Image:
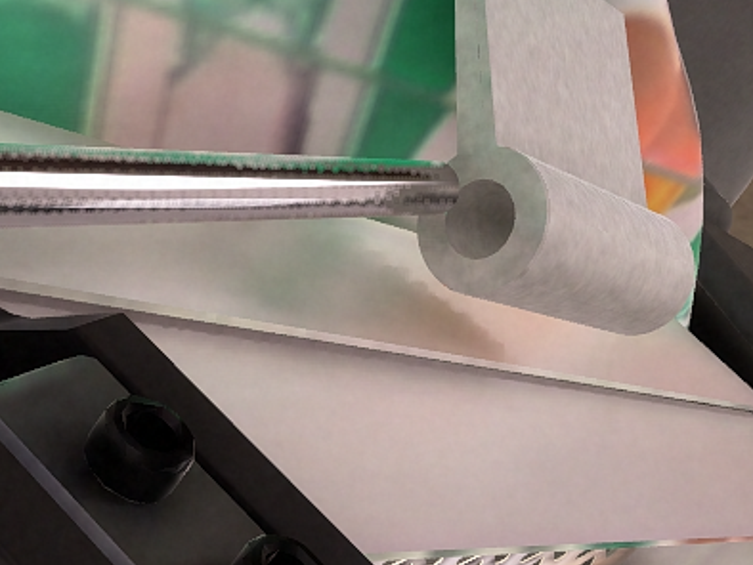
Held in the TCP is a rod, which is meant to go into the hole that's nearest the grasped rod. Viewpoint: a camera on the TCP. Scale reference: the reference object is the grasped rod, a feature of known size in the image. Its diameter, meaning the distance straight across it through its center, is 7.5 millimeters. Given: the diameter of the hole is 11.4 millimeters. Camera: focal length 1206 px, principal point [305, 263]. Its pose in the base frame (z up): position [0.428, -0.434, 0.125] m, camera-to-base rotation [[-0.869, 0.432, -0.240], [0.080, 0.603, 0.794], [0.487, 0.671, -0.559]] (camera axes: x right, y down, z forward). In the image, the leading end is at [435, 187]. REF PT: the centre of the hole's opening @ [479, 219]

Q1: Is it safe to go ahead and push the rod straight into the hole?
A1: Not yet. Tilt the rod's rear end 10° toward the top of the picture and 9° to the far side, pivoting on its leading end. Move the rod 2.1 mm toward the bottom of the picture and 6.3 mm to the near side. Then guide it straight in.
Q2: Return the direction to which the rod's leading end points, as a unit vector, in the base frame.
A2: [-0.72, 0.66, -0.20]
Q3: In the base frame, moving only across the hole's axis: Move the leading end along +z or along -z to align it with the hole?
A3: +z
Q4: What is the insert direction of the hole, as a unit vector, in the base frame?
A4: [-0.67, 0.74, 0.00]
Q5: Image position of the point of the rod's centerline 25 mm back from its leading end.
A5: [336, 187]
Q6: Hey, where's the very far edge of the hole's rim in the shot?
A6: [447, 207]
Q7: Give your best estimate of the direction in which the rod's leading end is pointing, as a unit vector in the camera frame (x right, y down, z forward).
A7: [0.58, -0.05, 0.81]
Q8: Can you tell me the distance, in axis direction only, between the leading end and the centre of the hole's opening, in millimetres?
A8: 3.6
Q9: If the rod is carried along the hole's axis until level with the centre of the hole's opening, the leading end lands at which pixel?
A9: [449, 193]
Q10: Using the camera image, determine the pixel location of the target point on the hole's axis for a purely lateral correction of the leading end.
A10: [465, 214]
